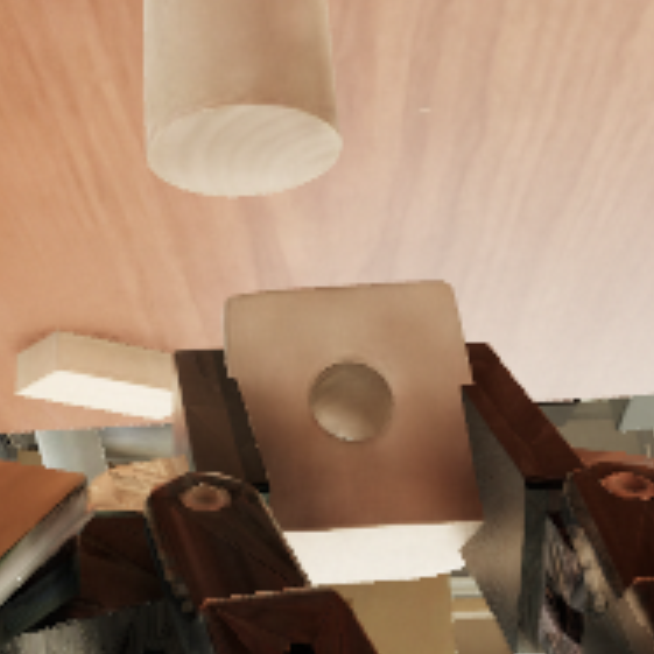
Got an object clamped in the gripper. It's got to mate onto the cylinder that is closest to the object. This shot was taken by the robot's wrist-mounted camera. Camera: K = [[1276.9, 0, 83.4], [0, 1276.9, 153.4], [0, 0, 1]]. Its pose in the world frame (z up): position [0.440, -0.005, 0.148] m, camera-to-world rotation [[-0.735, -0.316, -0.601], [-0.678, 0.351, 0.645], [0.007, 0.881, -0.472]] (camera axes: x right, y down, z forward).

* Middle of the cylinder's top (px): (243,154)
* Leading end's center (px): (330,328)
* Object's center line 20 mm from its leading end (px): (348,474)
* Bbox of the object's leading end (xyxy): [220, 276, 453, 372]
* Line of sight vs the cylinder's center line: 62.1°
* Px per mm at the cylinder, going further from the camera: 3.2
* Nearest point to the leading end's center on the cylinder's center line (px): (256,335)
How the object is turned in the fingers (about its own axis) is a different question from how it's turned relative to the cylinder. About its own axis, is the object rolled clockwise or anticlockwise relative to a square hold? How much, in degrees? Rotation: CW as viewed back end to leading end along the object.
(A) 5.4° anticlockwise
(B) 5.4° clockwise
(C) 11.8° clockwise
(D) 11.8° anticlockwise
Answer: A
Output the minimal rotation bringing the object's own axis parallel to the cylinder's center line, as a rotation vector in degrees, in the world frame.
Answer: [-2, -1, 0]
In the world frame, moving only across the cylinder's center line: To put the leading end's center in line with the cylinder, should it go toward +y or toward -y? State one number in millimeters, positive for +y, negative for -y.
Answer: 8
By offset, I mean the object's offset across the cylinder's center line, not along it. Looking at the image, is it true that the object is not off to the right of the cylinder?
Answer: No
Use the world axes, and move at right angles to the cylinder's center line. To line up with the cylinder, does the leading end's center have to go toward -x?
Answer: No
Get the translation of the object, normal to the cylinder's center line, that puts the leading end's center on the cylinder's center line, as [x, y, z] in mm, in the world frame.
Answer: [5.4, 8.3, 0.0]
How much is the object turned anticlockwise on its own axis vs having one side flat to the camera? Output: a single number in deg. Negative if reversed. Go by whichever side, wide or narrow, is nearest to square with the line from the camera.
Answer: -5.7
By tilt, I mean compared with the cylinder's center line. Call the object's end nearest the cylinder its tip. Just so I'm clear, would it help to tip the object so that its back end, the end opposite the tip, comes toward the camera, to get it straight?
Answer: No
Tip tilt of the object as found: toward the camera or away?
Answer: As found, the tip is tilted 2.2° away from the camera.
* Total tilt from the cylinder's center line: 2.4°
